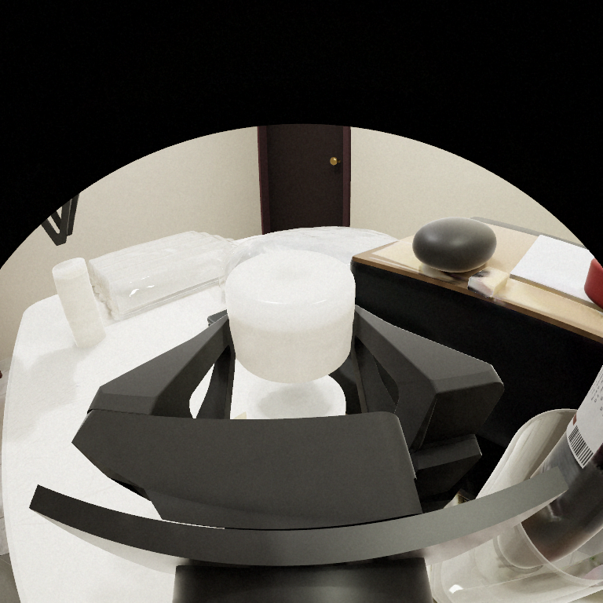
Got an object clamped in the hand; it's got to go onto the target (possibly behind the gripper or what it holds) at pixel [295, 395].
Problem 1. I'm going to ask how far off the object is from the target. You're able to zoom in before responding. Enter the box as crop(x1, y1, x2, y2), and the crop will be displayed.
crop(130, 190, 410, 470)
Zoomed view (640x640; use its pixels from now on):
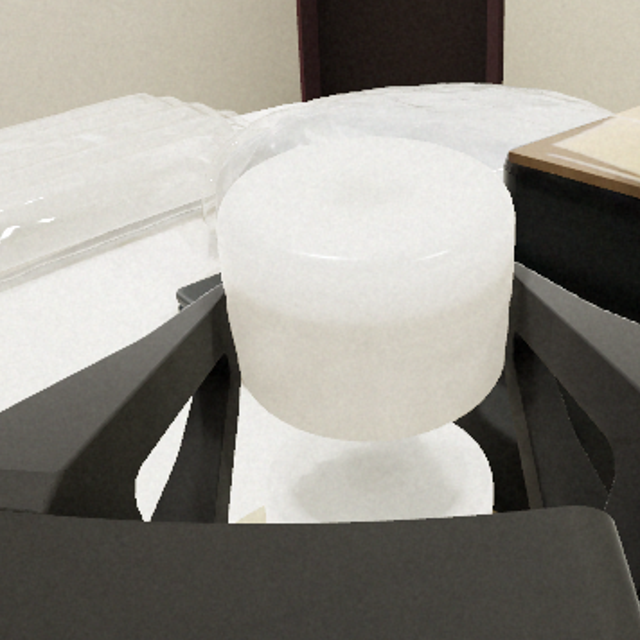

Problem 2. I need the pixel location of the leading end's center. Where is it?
(371, 342)

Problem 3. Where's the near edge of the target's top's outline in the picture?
(381, 553)

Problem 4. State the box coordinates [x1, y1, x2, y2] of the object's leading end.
[239, 269, 505, 441]

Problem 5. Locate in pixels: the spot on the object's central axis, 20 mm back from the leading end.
(367, 259)

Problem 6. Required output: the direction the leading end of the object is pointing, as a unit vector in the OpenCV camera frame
[0.02, 0.84, 0.54]

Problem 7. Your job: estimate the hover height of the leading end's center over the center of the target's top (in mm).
32.6 mm

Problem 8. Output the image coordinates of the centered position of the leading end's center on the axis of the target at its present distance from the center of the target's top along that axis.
(372, 349)

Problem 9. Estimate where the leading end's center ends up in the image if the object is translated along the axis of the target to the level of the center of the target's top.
(376, 461)

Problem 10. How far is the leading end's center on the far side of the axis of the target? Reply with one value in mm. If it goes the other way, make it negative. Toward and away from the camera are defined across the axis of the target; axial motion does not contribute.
2.6

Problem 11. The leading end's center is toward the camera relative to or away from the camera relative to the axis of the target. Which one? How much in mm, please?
away, 2.6 mm

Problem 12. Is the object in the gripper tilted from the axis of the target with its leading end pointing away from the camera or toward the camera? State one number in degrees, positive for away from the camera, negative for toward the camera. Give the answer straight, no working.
7

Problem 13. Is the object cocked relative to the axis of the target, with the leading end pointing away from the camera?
yes

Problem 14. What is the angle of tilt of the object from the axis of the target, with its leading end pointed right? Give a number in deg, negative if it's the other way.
0
